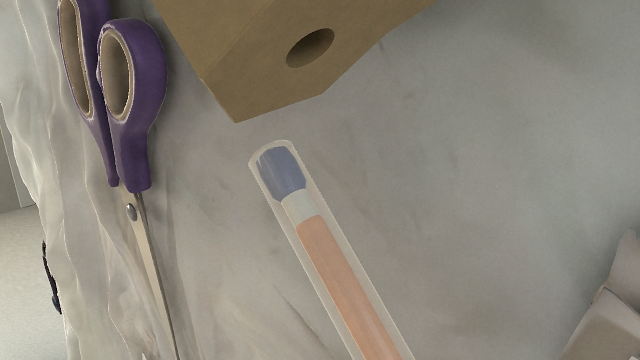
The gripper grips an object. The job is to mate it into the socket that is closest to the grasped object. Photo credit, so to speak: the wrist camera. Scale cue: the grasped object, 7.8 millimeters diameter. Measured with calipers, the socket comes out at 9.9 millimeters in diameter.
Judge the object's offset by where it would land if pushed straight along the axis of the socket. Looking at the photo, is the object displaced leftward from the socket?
Yes
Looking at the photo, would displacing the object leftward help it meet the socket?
No
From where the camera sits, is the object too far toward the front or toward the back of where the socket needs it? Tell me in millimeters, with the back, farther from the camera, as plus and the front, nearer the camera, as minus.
-5.4 mm
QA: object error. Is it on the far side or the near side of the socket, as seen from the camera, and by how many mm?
Near side, 5.4 mm
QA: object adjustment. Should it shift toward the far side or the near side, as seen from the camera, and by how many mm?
Far side, 5.4 mm
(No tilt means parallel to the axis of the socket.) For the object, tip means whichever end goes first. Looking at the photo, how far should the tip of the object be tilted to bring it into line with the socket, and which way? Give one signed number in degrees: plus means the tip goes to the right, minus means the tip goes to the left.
-2.7°
